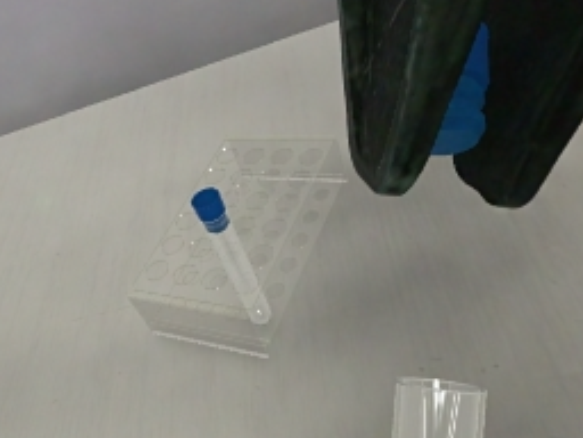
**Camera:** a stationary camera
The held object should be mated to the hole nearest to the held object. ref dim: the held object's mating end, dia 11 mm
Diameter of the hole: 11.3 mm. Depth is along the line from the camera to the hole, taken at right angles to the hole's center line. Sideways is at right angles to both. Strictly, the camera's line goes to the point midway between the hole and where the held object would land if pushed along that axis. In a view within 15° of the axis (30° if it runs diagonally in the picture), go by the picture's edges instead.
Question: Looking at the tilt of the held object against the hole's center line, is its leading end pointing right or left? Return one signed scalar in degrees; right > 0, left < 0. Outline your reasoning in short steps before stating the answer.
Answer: Leading end at (445, 143)
10 mm back along its center line: (443, 81)
If it were straight, that would be at (450, 76)
The difference has a component of 6.8 px left
At about 7.19 px/mm, that's 6.8 / 7.19 = 0.9 mm
Its tail end leans asin(0.9 / 10) = 5° that way, so its leading end points right
Answer: 5
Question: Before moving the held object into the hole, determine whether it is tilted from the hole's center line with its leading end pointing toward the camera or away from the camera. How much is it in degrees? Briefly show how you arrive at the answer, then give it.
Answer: Leading end at (445, 143)
10 mm back along its center line: (443, 81)
If it were straight, that would be at (450, 76)
The difference has a component of 3.7 px away from the camera
At about 2.57 px/mm, that's 3.7 / 2.57 = 1.4 mm
Its tail end leans asin(1.4 / 10) = 8° that way, so its leading end points toward the camera
Answer: toward, 8°
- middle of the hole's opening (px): (440, 384)
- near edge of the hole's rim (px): (440, 389)
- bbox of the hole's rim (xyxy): [398, 377, 484, 391]
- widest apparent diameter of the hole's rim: 86 px
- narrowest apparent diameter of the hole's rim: 9 px
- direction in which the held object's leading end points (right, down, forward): [-0.05, 0.98, -0.18]
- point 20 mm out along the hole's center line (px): (450, 244)
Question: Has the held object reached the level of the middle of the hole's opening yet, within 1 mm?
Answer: no
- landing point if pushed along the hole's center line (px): (427, 381)
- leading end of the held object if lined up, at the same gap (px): (458, 138)
